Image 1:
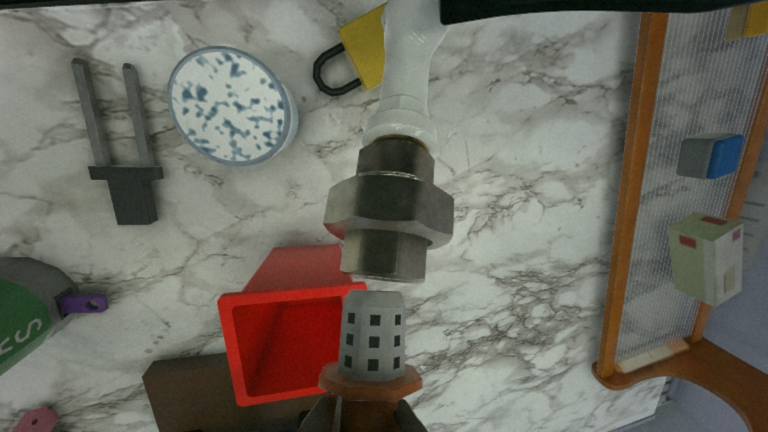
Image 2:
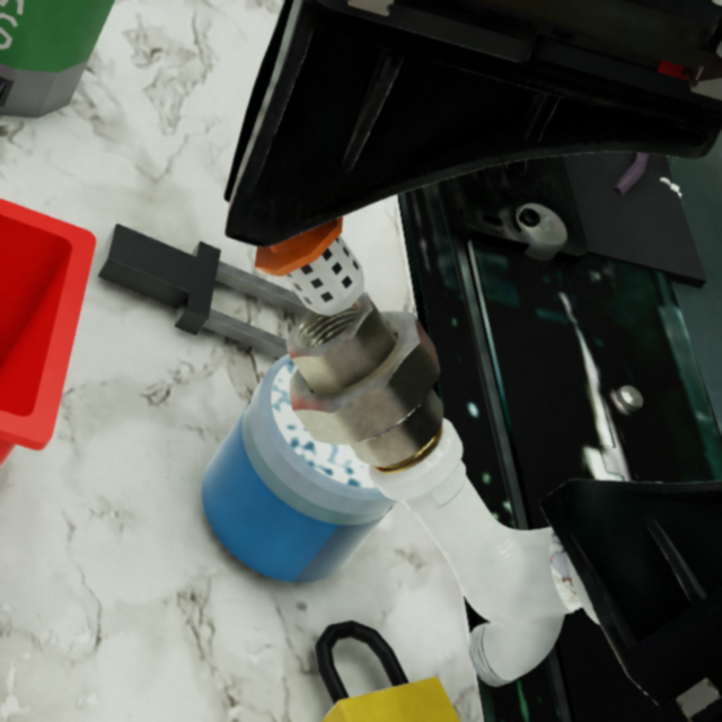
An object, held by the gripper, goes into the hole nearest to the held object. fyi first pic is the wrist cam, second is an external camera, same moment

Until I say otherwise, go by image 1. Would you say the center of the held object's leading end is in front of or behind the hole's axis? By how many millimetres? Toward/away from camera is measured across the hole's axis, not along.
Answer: 7 mm in front
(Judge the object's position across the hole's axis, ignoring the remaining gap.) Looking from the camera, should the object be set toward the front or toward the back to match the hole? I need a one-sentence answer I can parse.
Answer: It should be set toward the back.
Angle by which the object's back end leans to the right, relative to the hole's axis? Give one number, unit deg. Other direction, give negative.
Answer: 4
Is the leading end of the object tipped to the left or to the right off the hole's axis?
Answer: Left
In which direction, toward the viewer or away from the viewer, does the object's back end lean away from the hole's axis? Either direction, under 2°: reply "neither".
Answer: neither
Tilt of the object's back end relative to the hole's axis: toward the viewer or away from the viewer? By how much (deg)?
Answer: 1° away
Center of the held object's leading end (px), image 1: (374, 290)
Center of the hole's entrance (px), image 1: (383, 279)
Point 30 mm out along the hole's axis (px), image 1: (372, 387)
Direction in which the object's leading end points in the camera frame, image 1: [0.04, -0.96, 0.27]
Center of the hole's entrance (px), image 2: (326, 322)
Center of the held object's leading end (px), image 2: (341, 297)
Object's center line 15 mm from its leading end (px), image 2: (312, 256)
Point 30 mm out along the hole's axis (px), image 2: (268, 236)
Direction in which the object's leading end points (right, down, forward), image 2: [0.51, 0.69, 0.51]
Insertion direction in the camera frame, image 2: [0.50, 0.73, 0.47]
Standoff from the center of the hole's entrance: 4 mm
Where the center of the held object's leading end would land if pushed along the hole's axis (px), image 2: (348, 307)
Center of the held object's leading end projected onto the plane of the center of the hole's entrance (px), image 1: (376, 277)
